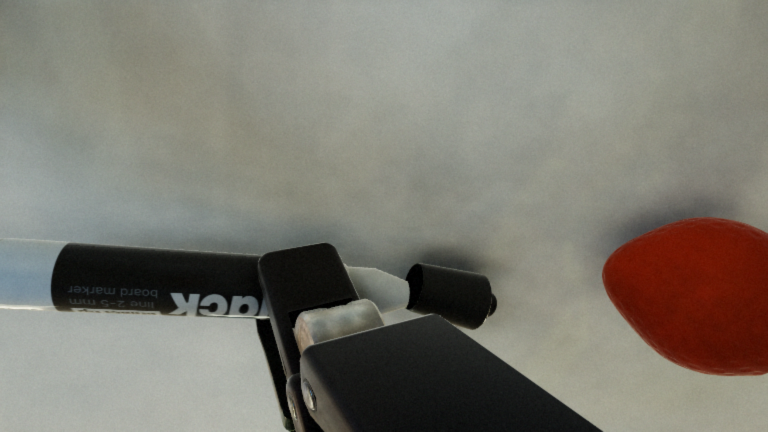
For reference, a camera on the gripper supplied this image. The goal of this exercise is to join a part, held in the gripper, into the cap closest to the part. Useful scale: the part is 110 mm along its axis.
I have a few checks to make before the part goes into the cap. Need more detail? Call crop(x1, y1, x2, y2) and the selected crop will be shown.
crop(330, 250, 460, 380)
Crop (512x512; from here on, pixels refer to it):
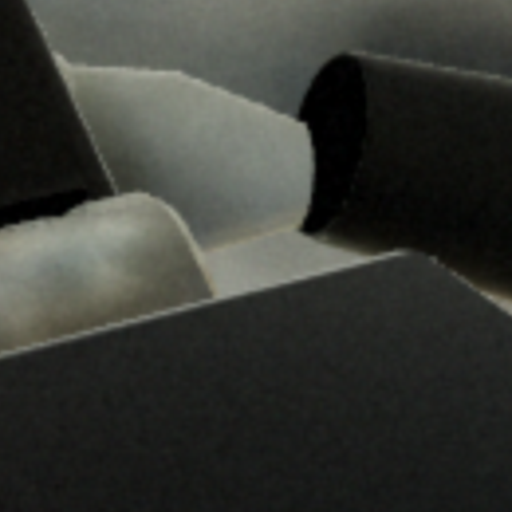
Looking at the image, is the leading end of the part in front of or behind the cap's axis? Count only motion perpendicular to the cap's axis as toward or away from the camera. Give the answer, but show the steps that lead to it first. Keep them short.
Leading end at x=298, y=174, cap at x=325, y=143
Gap along the axis ≈ 4.3 mm
Pushed straight in, it lands at x=348, y=185
Its miss has a component of 30.8 px toward the viewer
Scale that way ≈ 5.11 px/mm
Offset = 30.8 / 5.11 = 6.0 mm
Answer: In front
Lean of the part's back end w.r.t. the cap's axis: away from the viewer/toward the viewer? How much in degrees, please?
6 degrees away
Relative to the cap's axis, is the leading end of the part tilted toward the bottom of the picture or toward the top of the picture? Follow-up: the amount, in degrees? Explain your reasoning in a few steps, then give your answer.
Leading end at x=298, y=174
10 mm back along its center line: x=171, y=167
If it were straight, that would be at x=178, y=146
The difference has a component of 22.6 px toward the bottom of the picture
At about 13.42 px/mm, that's 22.6 / 13.42 = 1.7 mm
Its back end leans asin(1.7 / 10) = 10° that way, so its leading end points toward the top of the picture
Answer: 10 degrees up
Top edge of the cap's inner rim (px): x=345, y=54
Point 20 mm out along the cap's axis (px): x=94, y=88
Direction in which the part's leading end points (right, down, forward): [0.97, 0.09, 0.22]
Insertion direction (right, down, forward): [0.92, 0.26, 0.30]
